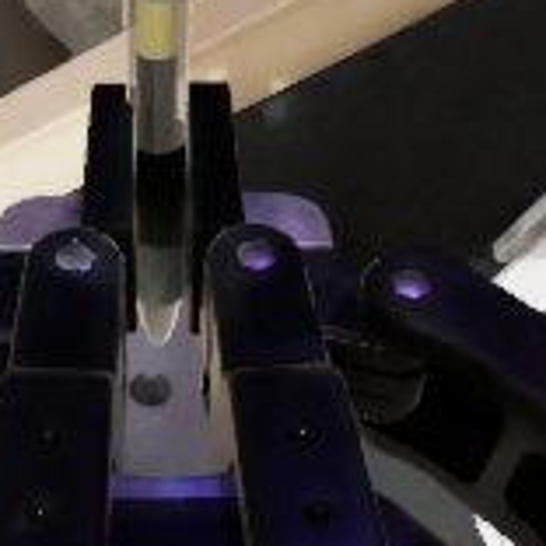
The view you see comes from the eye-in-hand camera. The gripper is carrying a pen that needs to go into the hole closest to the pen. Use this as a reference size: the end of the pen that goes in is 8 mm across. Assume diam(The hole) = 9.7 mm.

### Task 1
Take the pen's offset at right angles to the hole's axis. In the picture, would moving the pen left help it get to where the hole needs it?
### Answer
Yes
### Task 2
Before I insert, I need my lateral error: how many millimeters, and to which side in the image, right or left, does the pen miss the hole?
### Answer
2 mm, right
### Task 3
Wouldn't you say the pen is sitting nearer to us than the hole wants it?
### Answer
Yes
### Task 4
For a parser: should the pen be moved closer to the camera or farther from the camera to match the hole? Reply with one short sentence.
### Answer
It should be moved farther from the camera.
